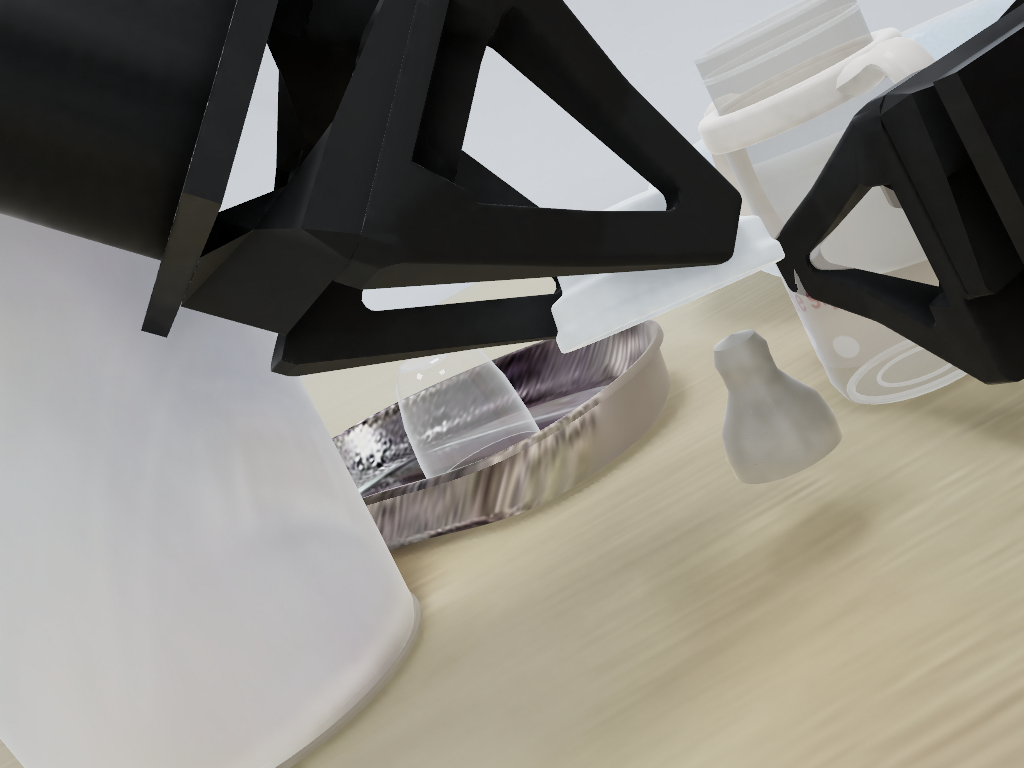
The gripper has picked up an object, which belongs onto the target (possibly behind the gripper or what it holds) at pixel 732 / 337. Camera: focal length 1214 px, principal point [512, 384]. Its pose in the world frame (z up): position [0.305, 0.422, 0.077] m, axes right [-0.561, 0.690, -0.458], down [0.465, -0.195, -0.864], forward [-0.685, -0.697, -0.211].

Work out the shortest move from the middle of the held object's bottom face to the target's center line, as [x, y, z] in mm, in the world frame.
[-4.0, 7.7, 0.0]
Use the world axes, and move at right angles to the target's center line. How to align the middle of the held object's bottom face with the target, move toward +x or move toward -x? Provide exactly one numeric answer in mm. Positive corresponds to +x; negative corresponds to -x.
-4.0
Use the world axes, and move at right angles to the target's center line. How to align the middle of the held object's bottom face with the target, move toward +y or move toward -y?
+y
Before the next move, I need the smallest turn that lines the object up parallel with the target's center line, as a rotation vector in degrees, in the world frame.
[-6, 12, 0]
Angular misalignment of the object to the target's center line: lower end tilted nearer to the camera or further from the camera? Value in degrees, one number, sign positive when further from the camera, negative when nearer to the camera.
-13
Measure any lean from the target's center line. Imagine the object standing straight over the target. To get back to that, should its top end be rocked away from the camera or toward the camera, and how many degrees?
Toward the camera, 13 degrees.
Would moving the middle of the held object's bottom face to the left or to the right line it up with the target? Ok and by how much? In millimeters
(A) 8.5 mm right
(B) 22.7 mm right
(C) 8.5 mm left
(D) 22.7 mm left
A
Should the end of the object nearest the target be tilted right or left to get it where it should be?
right
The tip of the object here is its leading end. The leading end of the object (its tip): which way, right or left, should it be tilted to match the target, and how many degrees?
Right, 2°
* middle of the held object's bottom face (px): [672, 307]
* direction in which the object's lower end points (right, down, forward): [0.40, 0.92, -0.01]
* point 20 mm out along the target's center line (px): [692, 254]
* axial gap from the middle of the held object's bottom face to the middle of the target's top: 11.3 mm
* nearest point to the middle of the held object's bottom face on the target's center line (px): [710, 290]
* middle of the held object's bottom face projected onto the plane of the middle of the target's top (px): [695, 353]
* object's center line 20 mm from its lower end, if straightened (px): [632, 224]
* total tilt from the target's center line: 14°
